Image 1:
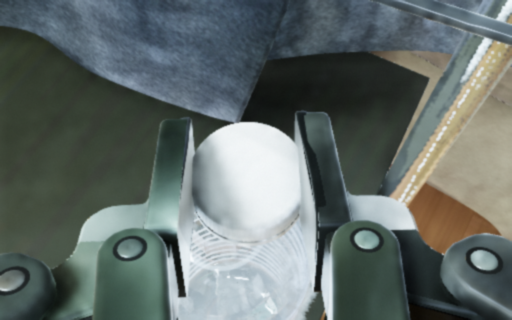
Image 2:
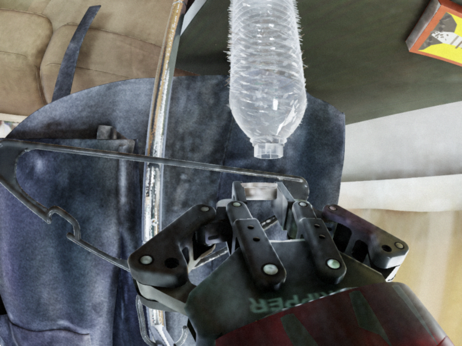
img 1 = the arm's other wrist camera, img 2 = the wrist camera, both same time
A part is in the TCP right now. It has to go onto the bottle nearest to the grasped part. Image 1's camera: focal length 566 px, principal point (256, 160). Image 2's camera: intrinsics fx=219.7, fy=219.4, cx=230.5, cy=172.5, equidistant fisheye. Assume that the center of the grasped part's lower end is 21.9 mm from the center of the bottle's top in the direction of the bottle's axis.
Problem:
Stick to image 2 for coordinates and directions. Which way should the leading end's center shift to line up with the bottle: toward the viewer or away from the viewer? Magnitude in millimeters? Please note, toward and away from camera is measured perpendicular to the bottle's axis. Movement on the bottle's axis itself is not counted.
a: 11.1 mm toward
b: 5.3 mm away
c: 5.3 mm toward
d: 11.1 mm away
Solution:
b
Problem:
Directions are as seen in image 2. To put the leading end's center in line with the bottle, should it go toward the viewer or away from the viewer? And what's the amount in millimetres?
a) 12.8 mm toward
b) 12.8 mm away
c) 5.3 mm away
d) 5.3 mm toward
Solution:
c
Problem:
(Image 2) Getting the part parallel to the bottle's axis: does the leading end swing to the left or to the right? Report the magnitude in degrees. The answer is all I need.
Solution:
1 deg right
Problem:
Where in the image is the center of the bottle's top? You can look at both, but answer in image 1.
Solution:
(219, 209)
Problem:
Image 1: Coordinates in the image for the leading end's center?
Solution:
(248, 191)
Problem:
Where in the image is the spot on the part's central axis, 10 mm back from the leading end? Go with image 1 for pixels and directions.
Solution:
(247, 175)
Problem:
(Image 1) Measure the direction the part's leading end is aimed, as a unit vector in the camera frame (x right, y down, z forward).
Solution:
[0.01, 0.42, 0.91]
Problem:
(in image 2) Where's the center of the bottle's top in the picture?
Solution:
(268, 156)
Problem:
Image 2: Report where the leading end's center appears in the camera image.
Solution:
(258, 183)
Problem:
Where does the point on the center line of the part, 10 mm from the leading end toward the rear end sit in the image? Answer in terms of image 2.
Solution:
(258, 197)
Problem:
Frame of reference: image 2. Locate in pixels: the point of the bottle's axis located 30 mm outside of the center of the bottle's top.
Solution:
(267, 194)
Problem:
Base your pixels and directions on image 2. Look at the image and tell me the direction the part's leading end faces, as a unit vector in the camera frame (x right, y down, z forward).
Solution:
[0.01, -0.99, 0.10]
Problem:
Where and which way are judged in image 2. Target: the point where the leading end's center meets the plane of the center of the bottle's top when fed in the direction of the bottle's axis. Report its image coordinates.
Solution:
(259, 154)
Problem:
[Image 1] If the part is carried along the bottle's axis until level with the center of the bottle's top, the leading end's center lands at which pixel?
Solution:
(248, 220)
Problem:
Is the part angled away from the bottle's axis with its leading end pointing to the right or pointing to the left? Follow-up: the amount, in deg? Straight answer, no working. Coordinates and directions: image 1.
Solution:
1 deg right
